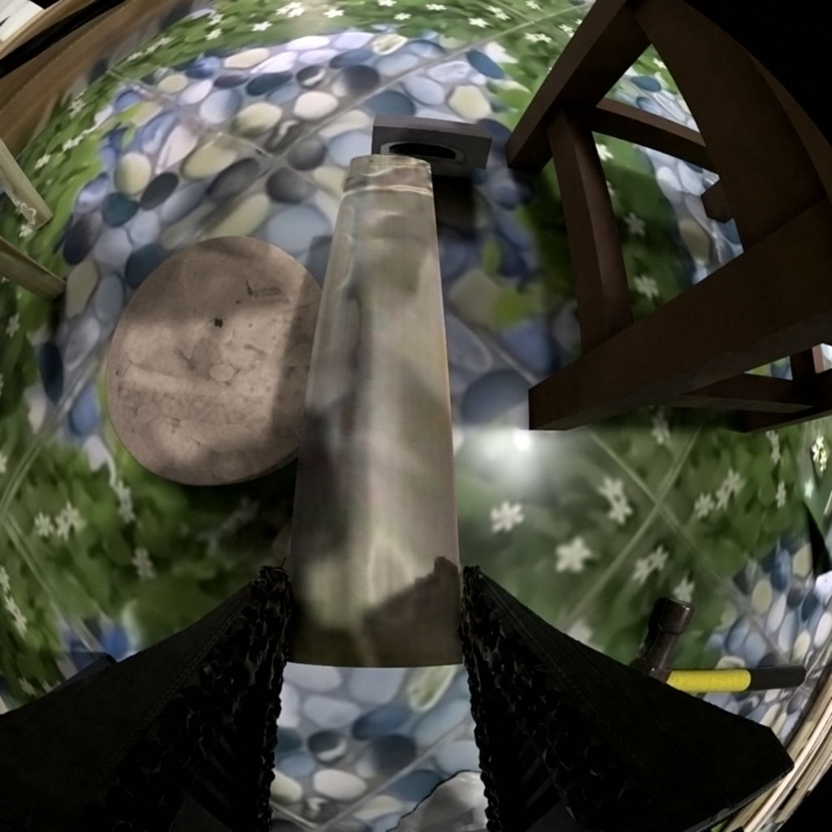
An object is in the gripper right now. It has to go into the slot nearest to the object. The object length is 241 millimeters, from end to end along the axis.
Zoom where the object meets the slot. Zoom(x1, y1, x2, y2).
zoom(260, 80, 550, 370)
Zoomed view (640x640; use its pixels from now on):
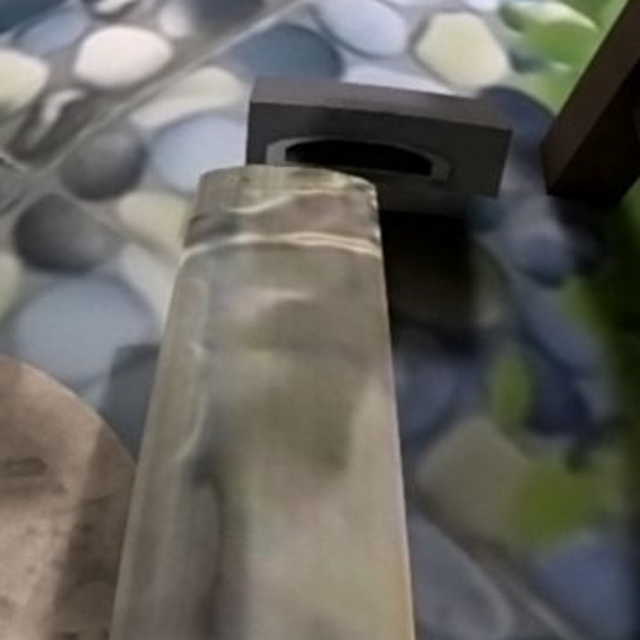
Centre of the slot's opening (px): (359, 155)
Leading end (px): (287, 180)
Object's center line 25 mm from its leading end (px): (284, 221)
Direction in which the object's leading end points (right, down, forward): [-0.02, -0.87, 0.49]
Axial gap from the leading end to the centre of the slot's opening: 51.4 mm
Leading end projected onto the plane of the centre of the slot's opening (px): (291, 129)
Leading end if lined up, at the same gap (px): (367, 210)
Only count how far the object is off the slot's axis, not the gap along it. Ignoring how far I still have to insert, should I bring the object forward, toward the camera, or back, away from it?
I should bring it back.
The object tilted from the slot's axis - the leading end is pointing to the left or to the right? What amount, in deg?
Right, 0.4 deg
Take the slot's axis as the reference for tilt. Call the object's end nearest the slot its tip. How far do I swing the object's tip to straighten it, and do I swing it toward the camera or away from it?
5.6°, away from the camera
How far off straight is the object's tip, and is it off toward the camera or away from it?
5.6°, toward the camera
